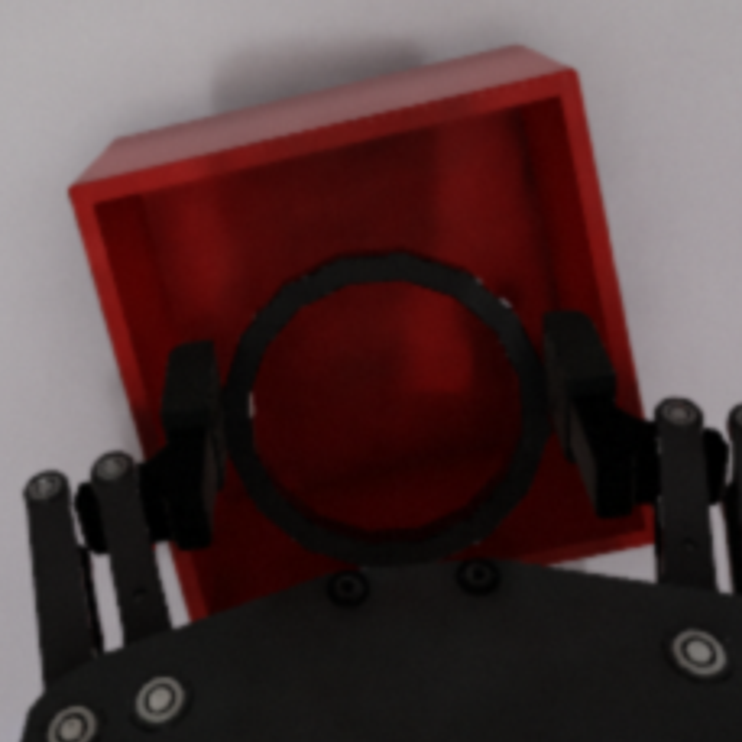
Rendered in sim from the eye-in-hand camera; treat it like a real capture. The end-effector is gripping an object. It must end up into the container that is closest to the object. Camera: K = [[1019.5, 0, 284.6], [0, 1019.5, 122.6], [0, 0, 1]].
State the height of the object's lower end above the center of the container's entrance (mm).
4.1 mm

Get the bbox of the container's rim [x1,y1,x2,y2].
[90, 92, 647, 621]

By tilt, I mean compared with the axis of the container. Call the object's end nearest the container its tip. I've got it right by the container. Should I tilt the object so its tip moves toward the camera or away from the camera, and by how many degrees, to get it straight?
Tip toward the camera, 5°

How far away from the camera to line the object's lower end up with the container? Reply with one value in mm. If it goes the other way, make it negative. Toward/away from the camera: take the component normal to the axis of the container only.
-4.4

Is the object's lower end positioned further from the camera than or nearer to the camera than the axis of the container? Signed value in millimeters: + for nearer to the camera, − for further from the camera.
-4.4

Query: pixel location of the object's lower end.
(383, 403)

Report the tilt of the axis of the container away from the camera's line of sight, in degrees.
24 degrees

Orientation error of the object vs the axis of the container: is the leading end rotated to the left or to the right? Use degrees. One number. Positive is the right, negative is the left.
0

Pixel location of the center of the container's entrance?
(375, 370)

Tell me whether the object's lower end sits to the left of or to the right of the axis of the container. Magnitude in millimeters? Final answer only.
Right, 0.4 mm

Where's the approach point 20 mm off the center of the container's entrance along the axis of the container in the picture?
(384, 421)

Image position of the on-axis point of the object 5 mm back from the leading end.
(385, 413)

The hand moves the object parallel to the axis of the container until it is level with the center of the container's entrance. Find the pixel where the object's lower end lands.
(381, 393)

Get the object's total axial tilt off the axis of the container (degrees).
5 degrees
